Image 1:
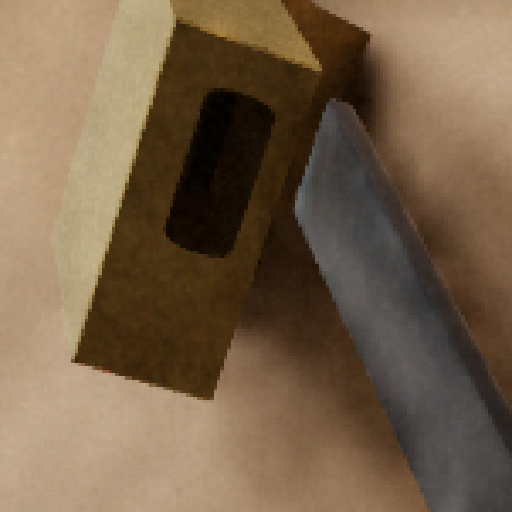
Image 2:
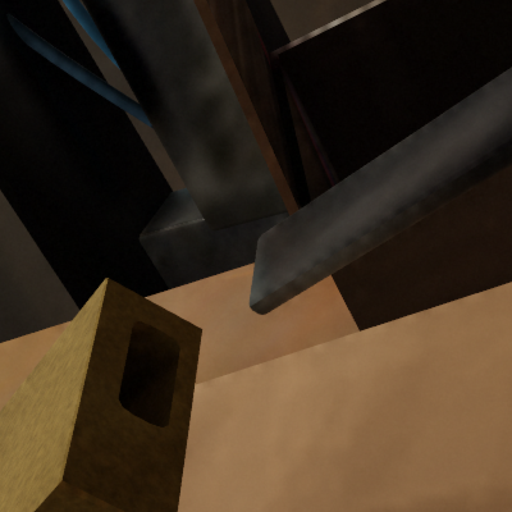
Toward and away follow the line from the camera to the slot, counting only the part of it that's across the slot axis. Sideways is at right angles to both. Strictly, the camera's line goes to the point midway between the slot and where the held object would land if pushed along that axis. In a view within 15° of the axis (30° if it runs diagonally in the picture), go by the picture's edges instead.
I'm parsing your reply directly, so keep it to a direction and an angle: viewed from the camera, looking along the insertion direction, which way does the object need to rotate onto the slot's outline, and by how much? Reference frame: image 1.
clockwise 4°
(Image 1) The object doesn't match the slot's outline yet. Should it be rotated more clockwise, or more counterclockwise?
It should be rotated more clockwise.
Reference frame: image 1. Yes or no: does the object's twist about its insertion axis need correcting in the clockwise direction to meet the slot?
Yes
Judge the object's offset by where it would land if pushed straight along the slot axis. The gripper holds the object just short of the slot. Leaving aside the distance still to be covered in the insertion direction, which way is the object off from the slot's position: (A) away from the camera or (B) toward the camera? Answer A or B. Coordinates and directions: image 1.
B
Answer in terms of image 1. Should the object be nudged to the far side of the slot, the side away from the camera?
Yes
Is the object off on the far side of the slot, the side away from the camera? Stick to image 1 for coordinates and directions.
No
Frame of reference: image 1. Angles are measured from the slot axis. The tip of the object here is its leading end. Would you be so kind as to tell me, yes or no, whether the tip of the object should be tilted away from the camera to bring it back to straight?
Yes
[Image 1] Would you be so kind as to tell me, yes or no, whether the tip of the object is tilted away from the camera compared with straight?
No
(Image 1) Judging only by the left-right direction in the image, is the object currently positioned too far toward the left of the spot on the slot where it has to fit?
No
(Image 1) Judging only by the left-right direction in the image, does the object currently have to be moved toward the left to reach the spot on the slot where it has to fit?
Yes
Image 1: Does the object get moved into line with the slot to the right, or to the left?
left
